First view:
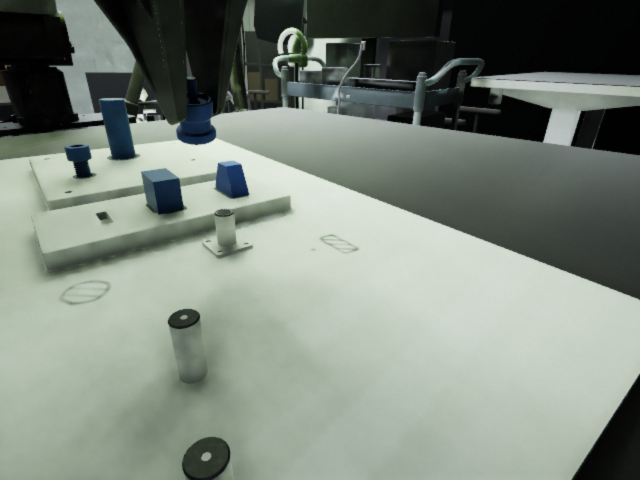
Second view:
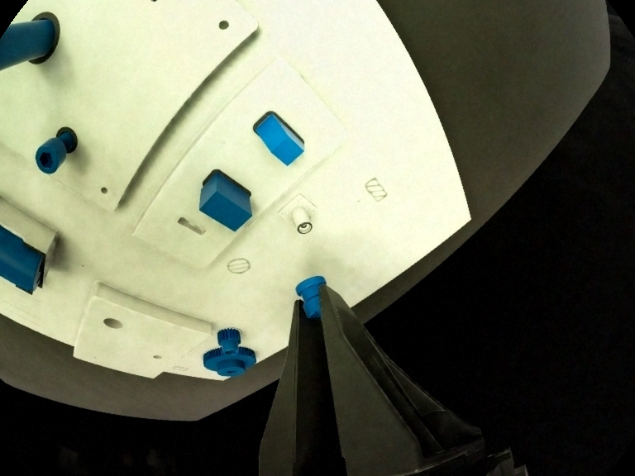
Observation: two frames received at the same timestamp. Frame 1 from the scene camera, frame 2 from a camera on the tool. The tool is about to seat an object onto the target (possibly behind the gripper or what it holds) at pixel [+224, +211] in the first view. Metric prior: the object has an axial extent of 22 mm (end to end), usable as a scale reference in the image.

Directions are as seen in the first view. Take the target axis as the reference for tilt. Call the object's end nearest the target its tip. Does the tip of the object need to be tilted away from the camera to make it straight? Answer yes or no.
no

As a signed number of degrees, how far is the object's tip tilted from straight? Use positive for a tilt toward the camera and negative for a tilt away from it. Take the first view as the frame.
-15°

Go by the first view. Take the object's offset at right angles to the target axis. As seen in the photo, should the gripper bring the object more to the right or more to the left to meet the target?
It should bring it more to the right.

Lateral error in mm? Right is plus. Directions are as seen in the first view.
-7 mm

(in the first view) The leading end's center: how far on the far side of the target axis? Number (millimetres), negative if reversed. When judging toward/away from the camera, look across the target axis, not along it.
-1

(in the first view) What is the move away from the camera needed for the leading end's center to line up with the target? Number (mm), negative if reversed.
1

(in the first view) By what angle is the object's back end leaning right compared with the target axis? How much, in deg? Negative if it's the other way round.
2

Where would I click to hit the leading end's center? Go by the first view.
[196, 136]

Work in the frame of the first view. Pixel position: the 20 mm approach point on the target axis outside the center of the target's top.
[219, 166]

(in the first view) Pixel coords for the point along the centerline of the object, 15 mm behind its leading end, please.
[193, 98]

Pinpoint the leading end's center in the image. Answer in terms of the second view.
[309, 283]

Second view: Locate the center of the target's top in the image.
[305, 228]

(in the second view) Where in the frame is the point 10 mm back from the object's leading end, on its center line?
[317, 302]

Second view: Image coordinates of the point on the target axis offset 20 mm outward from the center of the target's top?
[315, 255]

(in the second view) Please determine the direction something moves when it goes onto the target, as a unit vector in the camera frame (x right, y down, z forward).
[-0.29, -0.68, 0.67]

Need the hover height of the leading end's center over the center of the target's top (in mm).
33

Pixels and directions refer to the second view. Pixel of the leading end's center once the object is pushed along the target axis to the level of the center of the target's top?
[293, 235]

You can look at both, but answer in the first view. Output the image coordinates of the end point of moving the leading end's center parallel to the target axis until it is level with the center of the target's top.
[206, 214]

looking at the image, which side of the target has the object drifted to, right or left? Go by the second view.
left
